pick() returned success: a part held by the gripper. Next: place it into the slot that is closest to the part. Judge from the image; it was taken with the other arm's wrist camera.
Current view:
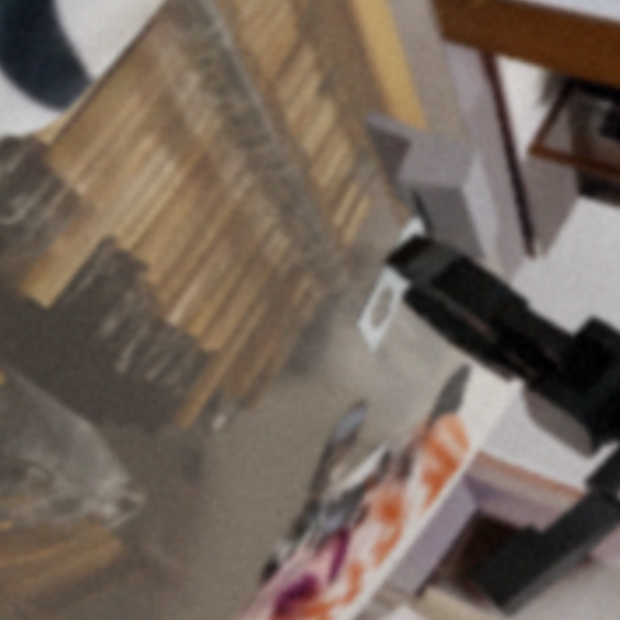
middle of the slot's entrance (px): (423, 213)
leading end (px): (420, 222)
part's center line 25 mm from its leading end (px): (405, 254)
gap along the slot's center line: 1.4 mm
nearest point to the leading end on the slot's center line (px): (422, 215)
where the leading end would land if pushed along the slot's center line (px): (421, 220)
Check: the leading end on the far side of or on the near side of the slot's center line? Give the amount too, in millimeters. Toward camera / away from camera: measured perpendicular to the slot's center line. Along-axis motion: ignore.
Hard to tell from this view: somewhere between 4.0 mm to the near side and 19.0 mm to the far side. A closer look or another angle would help.
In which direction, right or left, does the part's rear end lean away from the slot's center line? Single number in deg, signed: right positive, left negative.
-3
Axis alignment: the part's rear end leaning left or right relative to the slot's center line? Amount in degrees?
3° left
